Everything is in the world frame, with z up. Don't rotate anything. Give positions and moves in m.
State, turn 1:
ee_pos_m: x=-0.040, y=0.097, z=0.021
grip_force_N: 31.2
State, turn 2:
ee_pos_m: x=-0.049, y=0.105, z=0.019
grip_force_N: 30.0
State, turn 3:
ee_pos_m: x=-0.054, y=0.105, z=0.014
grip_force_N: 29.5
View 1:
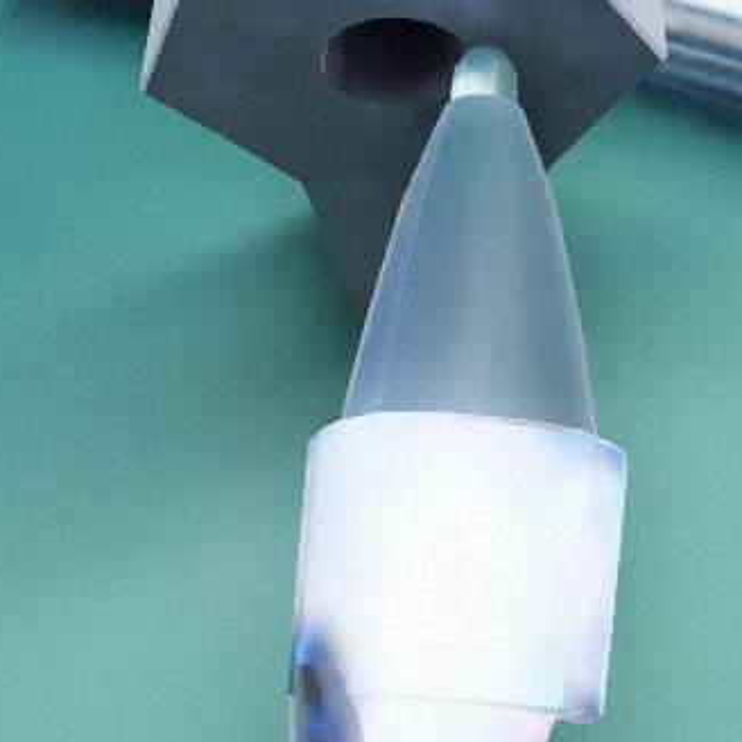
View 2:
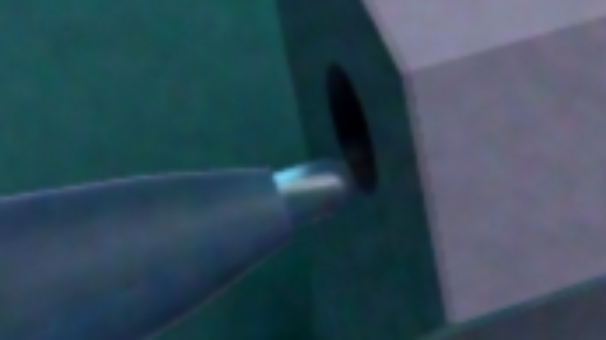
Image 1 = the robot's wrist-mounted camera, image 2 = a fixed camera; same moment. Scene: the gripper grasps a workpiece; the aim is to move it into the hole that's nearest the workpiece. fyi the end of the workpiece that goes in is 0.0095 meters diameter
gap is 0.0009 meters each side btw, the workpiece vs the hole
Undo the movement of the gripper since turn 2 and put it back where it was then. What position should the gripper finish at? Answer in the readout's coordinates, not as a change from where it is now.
x=-0.049, y=0.105, z=0.019
